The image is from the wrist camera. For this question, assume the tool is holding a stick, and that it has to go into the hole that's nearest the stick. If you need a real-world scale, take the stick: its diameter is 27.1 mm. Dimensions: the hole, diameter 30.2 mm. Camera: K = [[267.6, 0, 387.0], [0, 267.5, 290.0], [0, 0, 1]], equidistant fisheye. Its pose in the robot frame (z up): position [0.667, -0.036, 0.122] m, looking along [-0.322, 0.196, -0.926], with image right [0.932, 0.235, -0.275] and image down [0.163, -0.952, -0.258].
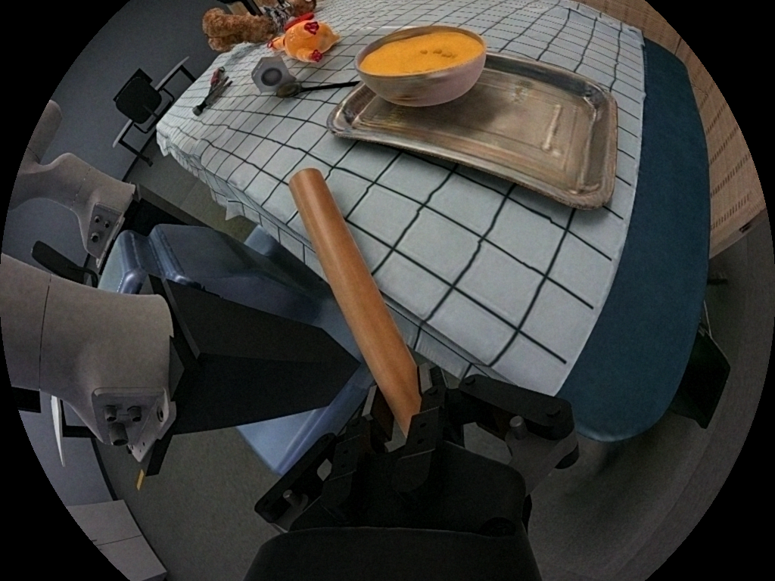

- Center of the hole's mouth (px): (271, 76)
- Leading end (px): (304, 179)
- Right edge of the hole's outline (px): (281, 73)
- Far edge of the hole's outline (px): (274, 85)
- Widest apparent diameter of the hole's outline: 22 px
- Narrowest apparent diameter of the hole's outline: 18 px
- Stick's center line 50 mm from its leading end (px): (328, 231)
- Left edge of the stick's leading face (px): (288, 186)
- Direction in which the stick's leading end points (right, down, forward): [-0.44, -0.88, 0.15]
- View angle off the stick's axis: 52°
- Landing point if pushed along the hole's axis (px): (274, 82)

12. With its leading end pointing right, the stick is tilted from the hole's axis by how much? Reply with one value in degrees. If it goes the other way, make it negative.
-4

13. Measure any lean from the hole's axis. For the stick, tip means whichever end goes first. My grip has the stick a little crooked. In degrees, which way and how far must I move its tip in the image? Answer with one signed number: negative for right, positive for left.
-4°

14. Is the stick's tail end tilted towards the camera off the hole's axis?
No

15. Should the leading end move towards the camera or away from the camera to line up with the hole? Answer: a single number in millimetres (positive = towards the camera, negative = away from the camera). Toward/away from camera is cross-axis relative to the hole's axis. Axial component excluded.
10

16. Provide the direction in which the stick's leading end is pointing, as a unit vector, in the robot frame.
[-0.61, 0.77, 0.21]

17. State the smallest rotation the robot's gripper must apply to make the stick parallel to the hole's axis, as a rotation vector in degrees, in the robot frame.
[-10, -7, 0]

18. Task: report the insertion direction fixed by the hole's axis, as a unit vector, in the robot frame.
[-0.62, 0.79, 0.00]
